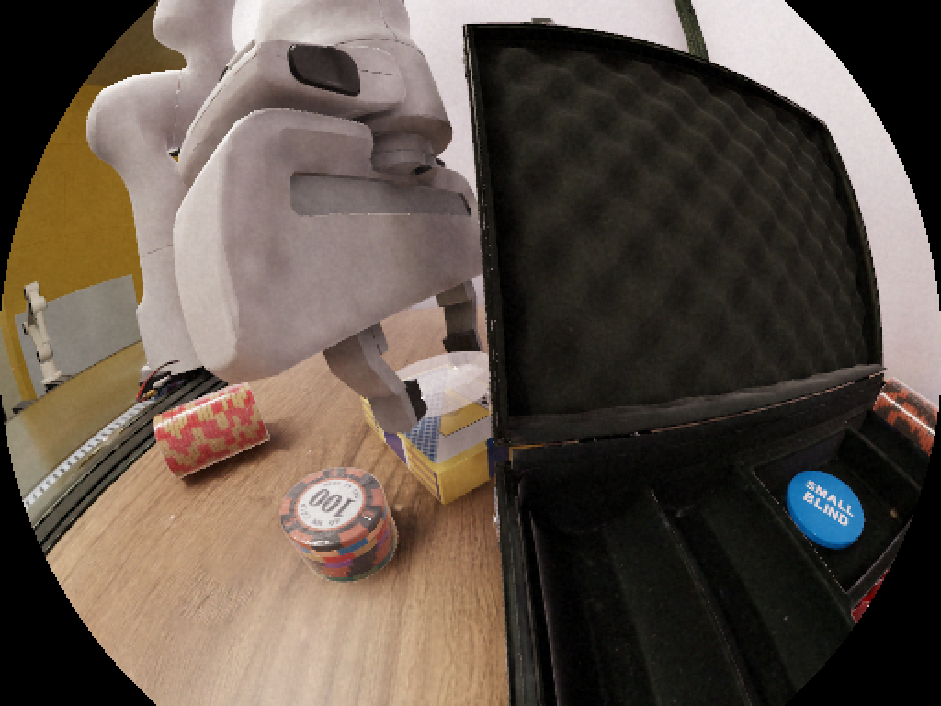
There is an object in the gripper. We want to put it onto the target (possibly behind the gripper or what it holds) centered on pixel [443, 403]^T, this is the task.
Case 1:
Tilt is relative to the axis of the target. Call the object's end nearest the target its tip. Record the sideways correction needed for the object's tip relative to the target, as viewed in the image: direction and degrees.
Left, 9°
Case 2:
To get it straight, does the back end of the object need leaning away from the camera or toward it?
Toward the camera
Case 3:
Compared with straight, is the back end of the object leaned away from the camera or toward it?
Away from the camera
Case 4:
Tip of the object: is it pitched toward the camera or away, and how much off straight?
Toward, 5°
